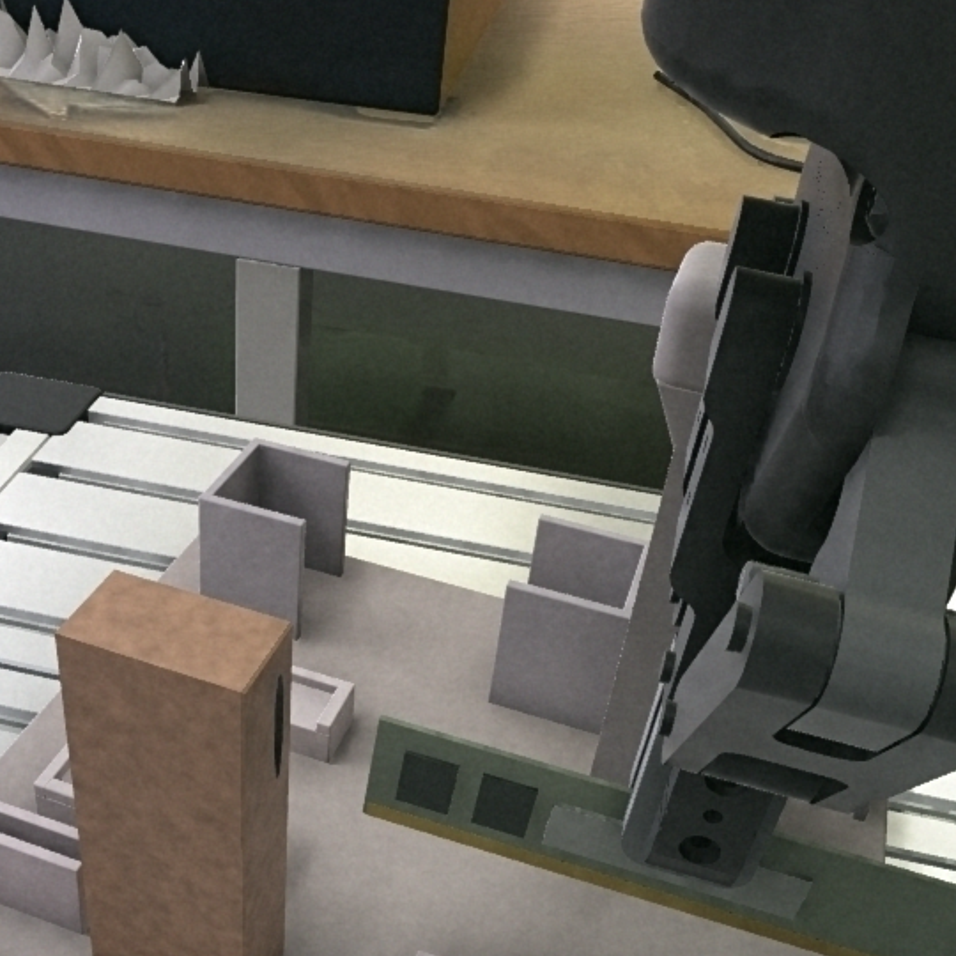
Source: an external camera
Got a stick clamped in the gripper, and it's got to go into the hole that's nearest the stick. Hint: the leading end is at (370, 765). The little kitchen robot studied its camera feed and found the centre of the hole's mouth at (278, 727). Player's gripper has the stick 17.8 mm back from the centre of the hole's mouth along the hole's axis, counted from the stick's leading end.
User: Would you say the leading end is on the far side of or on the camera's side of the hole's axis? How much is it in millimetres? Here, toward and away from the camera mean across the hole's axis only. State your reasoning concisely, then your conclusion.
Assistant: Leading end at (370, 765), hole at (278, 727)
Gap along the axis ≈ 17.8 mm
Pushed straight in, it lands at (281, 736)
Its miss has a component of 5.4 px away from the camera
Scale that way ≈ 1.53 px/mm
Offset = 5.4 / 1.53 = 3.5 mm
Answer: Far side, 3.5 mm

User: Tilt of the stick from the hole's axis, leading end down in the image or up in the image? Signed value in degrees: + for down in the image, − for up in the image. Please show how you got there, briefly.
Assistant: Leading end at (370, 765)
50 mm back along its center line: (641, 846)
If it were straight, that would be at (642, 853)
The difference has a component of 6.1 px up in the image
At about 5.86 px/mm, that's 6.1 / 5.86 = 1.0 mm
Its back end leans asin(1.0 / 50) = 1° that way, so its leading end points down in the image
Answer: 1

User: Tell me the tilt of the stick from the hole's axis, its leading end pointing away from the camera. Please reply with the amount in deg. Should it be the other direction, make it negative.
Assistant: -6

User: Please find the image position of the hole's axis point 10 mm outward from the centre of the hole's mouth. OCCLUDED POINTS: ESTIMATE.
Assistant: (329, 743)

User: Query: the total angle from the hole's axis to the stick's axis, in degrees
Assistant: 6°
